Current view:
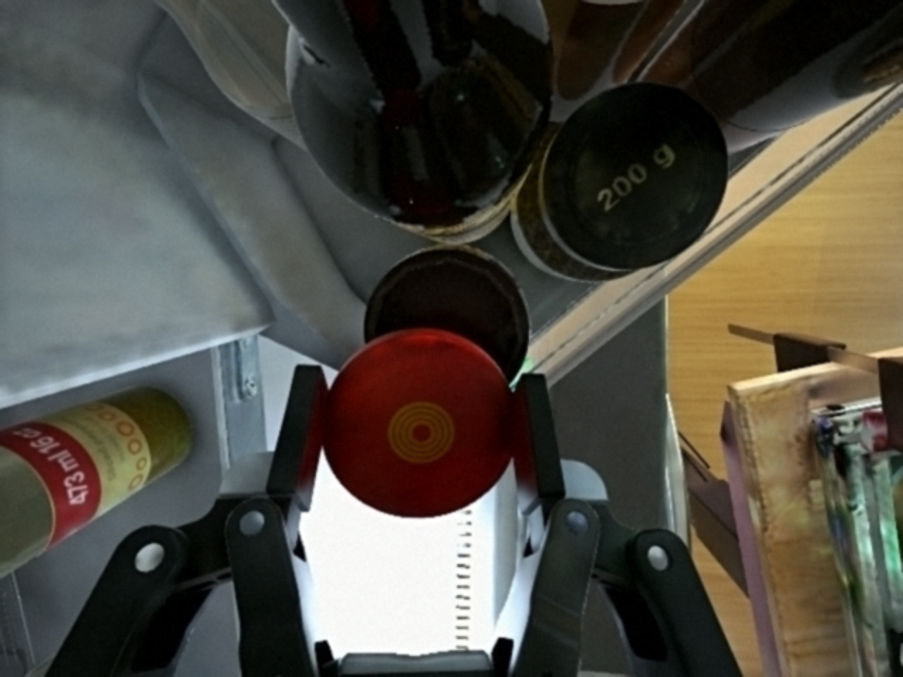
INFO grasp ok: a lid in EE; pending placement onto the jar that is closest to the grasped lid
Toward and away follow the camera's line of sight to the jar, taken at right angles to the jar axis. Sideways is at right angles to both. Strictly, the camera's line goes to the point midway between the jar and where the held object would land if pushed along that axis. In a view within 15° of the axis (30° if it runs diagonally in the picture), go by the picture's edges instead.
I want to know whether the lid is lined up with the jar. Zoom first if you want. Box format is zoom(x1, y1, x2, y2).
zoom(240, 150, 660, 570)
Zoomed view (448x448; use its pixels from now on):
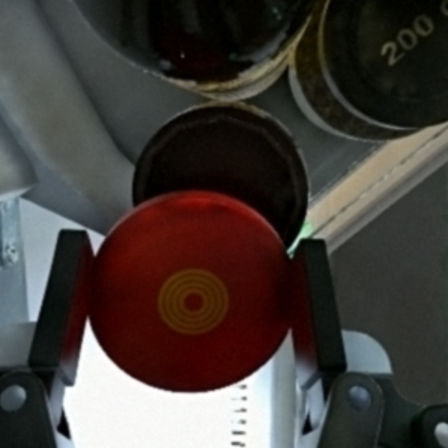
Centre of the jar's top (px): [216, 200]
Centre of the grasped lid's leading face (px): [193, 287]
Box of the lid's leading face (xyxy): [91, 190, 290, 375]
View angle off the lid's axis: 23°
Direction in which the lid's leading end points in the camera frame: [-0.08, -0.21, 0.97]
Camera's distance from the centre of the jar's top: 14.8 cm
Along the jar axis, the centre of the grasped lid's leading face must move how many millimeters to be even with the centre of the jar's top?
Can't tell exactly when looking along the axis: probably 11 to 27 mm. A look from the side would help.
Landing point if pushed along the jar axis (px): [199, 273]
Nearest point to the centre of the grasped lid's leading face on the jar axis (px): [211, 207]
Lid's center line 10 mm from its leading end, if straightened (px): [187, 299]
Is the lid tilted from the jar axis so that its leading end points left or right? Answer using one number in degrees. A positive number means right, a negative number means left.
-10
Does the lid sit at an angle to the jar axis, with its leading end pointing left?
Yes
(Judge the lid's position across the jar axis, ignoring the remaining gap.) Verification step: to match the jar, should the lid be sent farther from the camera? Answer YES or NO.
NO
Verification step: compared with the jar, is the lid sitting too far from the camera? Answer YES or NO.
YES
